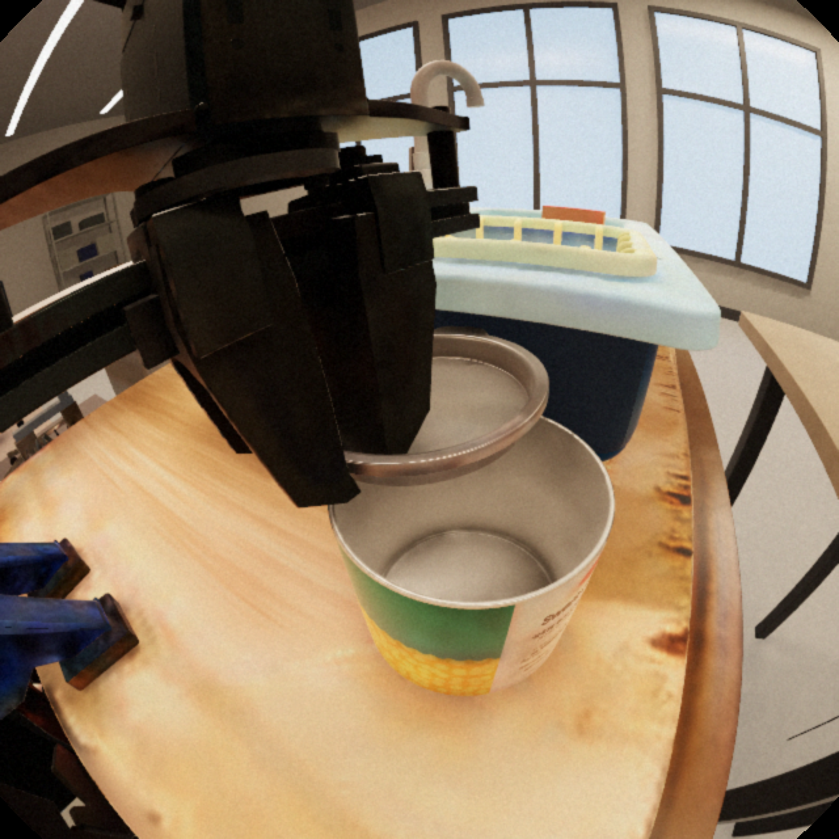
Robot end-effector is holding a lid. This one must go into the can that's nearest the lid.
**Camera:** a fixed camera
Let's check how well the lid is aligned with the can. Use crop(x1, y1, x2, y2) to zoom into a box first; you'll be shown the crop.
crop(160, 210, 640, 690)
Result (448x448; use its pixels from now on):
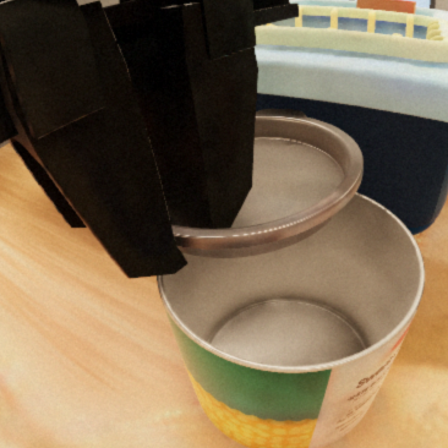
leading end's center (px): (242, 187)
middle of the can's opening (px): (291, 250)
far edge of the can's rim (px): (283, 181)
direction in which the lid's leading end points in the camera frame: [0.13, 0.83, 0.54]
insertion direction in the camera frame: [0.06, 0.83, 0.55]
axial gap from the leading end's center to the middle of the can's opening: 3.4 mm
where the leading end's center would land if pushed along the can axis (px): (242, 198)
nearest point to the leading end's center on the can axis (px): (291, 238)
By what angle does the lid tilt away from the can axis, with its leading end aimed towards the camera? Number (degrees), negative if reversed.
1
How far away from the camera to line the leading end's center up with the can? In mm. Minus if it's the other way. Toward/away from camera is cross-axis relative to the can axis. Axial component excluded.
-21.2
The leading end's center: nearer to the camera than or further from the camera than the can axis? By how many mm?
further, 21.2 mm
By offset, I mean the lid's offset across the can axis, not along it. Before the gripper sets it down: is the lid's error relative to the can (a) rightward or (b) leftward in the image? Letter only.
b
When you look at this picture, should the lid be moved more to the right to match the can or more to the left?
right
